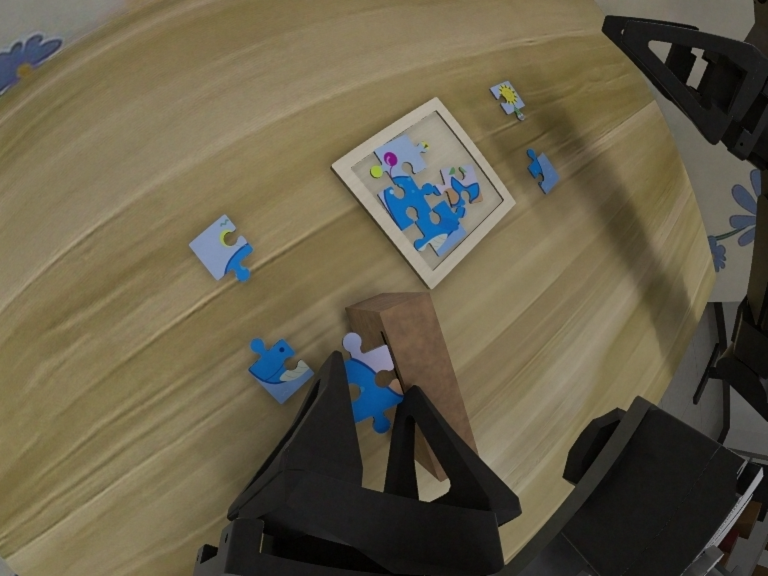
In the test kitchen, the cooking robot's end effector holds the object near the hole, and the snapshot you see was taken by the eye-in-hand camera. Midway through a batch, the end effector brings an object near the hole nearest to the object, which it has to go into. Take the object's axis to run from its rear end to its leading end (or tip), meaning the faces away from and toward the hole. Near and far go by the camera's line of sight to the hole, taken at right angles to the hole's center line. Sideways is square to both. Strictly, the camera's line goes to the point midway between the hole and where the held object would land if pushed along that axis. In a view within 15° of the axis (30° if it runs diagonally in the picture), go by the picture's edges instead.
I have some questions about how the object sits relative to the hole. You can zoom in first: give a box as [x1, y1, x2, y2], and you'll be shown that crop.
[290, 250, 530, 490]
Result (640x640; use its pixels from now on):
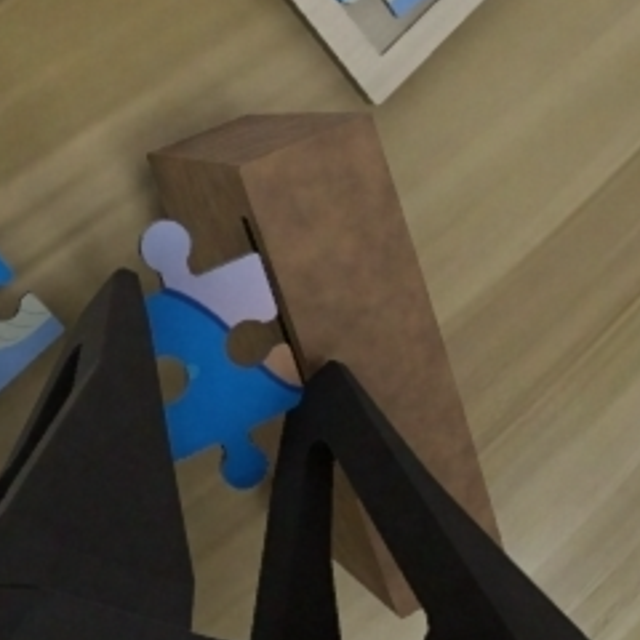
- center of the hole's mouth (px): (290, 346)
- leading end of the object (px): (280, 327)
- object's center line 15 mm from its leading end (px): (205, 360)
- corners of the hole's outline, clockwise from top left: (240, 216), (247, 217), (336, 466), (328, 461)
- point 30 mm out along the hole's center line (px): (147, 413)
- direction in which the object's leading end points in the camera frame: [0.88, -0.32, 0.35]
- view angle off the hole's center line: 74 degrees
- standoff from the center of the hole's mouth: 2.9 mm
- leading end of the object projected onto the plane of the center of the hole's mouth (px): (294, 320)
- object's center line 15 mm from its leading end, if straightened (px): (206, 361)
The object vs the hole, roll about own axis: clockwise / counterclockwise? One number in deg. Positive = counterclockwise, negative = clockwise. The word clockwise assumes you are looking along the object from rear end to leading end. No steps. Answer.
0
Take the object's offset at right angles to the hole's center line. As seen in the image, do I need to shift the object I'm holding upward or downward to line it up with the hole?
downward
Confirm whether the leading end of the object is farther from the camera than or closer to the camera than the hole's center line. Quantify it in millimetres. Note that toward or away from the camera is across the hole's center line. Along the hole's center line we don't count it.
10.2 mm closer
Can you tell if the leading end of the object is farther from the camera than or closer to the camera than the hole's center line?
closer
